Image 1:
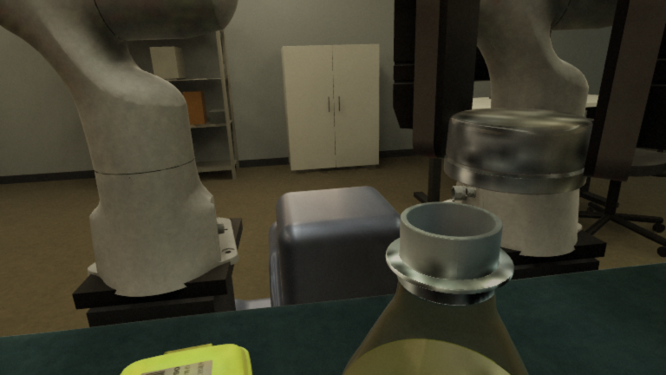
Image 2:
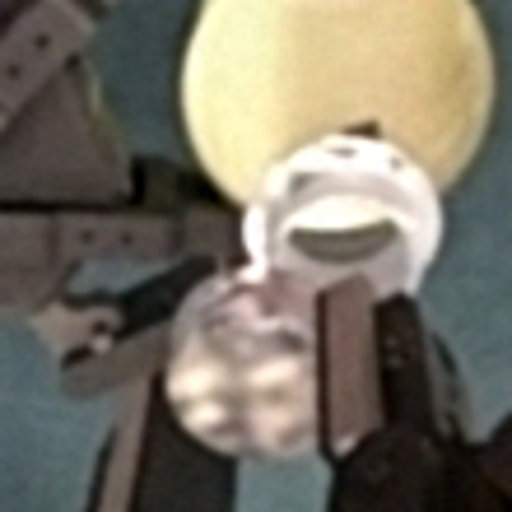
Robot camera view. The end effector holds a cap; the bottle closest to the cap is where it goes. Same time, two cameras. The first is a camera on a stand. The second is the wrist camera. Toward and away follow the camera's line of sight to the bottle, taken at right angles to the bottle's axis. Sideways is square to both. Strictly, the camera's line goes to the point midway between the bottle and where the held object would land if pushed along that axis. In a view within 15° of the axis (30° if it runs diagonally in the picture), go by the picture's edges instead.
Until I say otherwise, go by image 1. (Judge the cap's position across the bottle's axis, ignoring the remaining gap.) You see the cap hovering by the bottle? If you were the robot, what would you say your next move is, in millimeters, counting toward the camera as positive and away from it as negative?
-6 mm
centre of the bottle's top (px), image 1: [449, 217]
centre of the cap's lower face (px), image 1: [510, 173]
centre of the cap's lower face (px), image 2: [264, 343]
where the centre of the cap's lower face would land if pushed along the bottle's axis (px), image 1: [503, 231]
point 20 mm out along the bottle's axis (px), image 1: [454, 139]
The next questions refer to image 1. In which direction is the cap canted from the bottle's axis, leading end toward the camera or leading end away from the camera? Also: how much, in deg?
2° away
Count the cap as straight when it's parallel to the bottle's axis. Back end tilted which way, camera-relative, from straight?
Toward the camera.
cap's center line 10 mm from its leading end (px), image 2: [260, 383]
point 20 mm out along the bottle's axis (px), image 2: [350, 340]
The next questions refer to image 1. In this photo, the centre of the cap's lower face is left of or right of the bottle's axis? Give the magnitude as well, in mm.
12 mm right
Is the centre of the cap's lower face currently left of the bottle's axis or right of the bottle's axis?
right
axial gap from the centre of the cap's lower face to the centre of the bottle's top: 14 mm
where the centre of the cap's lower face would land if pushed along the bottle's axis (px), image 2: [265, 291]
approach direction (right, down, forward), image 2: [0.05, -0.63, 0.77]
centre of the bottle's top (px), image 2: [344, 265]
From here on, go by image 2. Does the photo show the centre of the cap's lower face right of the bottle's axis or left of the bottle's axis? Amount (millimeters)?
13 mm left
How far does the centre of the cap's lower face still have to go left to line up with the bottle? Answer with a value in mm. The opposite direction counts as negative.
-13
